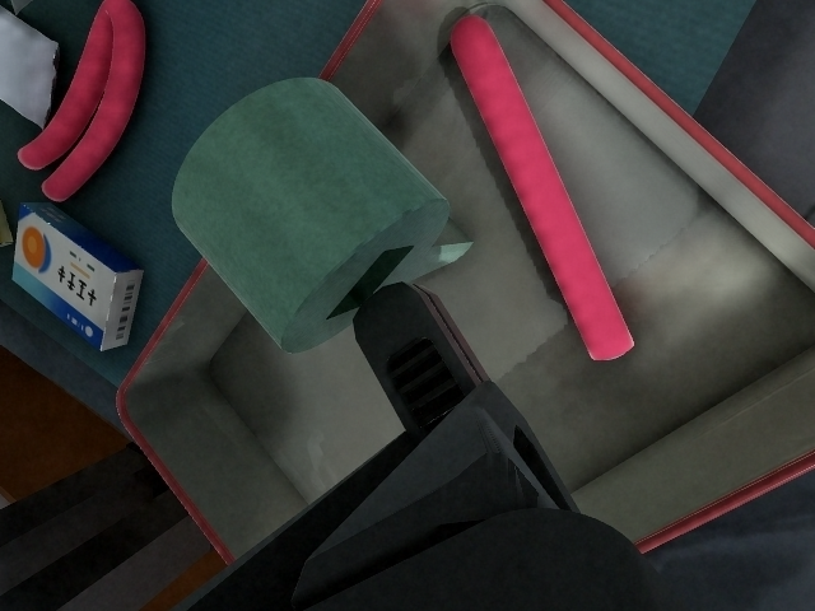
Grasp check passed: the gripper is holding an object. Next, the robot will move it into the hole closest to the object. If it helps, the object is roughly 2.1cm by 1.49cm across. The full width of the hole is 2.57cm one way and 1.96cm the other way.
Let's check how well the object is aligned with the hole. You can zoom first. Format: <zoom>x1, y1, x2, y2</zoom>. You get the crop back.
<zoom>270, 190, 550, 470</zoom>
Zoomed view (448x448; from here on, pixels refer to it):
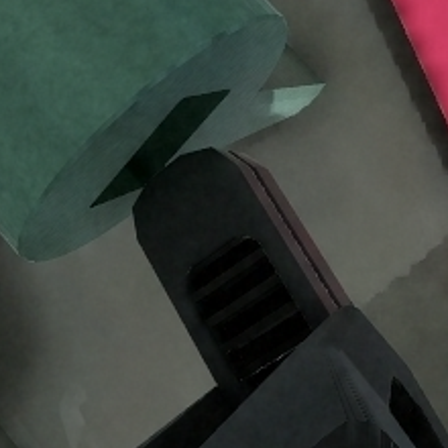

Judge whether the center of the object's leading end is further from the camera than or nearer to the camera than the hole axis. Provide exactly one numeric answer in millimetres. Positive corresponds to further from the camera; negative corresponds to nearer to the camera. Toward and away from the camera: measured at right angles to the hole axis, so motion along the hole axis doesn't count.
0.3

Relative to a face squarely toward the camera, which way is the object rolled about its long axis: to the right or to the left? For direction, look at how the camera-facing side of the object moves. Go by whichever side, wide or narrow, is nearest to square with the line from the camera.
Left

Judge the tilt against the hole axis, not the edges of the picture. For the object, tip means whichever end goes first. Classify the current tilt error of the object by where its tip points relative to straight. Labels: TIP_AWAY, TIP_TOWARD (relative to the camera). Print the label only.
TIP_AWAY

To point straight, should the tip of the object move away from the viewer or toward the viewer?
toward

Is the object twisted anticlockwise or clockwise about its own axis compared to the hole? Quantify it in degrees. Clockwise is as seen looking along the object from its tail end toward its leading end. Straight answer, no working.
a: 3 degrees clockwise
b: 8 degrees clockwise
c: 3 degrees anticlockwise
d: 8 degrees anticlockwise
b

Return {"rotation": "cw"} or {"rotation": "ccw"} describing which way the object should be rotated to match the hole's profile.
{"rotation": "ccw"}

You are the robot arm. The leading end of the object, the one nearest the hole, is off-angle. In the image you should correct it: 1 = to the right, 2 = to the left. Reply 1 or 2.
2

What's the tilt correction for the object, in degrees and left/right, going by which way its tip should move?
11° left

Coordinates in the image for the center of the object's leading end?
(184, 169)

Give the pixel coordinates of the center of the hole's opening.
(162, 147)

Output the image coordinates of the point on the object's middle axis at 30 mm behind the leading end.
(277, 327)

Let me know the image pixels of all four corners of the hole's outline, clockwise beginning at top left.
(181, 97), (233, 87), (146, 186), (87, 209)

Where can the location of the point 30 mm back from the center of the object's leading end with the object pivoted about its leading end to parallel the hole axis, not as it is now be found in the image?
(307, 305)

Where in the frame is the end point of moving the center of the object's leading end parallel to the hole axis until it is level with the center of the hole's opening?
(163, 146)

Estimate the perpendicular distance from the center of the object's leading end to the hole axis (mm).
0.3 mm

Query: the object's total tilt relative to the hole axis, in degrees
13 degrees
